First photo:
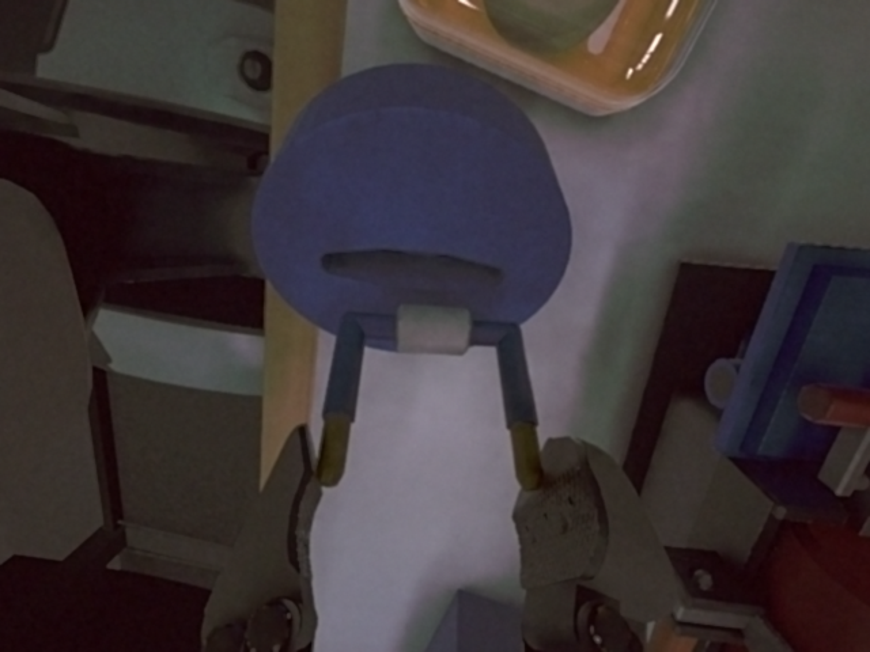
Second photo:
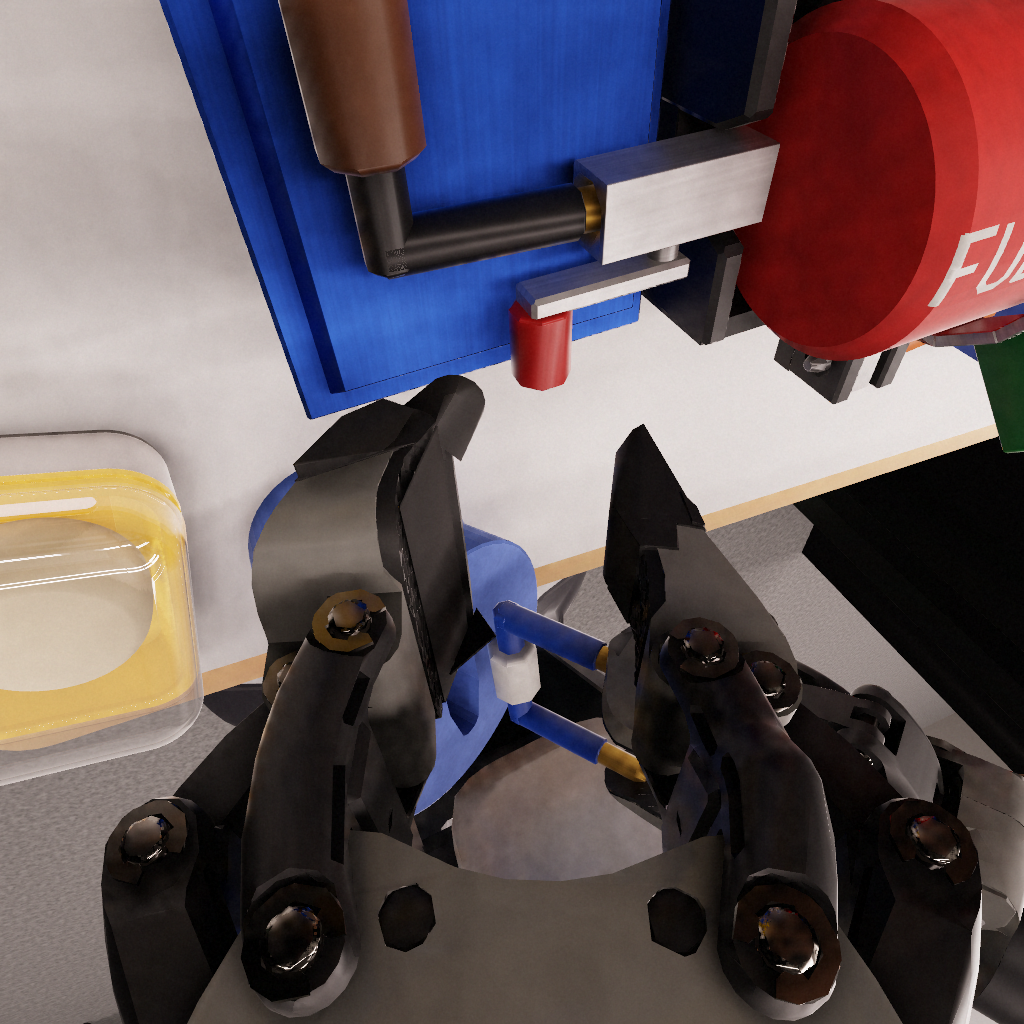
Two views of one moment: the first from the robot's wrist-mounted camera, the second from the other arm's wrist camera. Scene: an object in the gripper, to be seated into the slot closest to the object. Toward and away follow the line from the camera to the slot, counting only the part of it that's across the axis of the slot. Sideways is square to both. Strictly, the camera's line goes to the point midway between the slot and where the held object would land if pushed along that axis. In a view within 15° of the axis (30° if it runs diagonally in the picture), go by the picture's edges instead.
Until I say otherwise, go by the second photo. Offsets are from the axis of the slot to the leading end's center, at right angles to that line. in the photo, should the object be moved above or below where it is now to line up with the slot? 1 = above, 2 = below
2

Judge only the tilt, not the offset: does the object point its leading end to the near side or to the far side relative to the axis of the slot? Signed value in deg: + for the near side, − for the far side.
-0.4

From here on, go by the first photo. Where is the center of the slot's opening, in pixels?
(413, 270)

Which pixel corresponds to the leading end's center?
(432, 311)

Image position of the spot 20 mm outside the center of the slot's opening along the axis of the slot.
(411, 309)

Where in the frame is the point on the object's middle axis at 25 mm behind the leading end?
(432, 364)

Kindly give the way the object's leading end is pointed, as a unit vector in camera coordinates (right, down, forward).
[-0.01, -0.79, 0.61]

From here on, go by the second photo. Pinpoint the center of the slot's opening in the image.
(460, 679)

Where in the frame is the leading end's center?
(495, 657)

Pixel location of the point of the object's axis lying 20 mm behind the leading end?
(538, 677)

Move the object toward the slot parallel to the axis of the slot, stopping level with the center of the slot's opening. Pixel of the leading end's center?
(474, 647)

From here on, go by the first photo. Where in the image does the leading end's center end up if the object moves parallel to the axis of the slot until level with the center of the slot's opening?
(432, 292)

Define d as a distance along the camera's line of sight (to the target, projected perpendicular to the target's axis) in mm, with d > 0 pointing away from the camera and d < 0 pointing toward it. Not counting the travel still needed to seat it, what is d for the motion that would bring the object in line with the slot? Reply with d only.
-11.8

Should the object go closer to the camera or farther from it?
Closer
